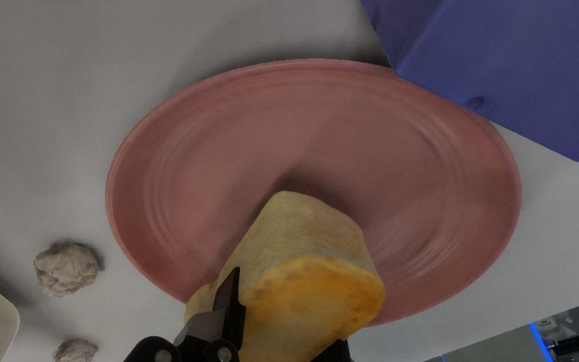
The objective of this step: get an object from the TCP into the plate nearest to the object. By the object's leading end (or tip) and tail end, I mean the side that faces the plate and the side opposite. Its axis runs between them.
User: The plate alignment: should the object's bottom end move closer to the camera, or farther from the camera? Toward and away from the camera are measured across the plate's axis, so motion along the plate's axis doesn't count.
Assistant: Closer

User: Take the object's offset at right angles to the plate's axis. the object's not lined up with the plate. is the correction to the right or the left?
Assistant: to the right

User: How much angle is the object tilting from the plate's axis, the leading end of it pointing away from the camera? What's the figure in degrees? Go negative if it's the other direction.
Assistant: 11

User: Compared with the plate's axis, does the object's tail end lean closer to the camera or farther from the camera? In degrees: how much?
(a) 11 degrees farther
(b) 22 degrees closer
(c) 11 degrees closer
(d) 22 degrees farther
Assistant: c
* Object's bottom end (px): (269, 279)
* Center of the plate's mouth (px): (303, 252)
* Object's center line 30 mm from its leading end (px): (270, 331)
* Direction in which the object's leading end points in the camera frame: [-0.04, -0.56, 0.82]
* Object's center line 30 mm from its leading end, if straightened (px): (264, 337)
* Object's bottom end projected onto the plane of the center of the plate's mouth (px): (270, 261)
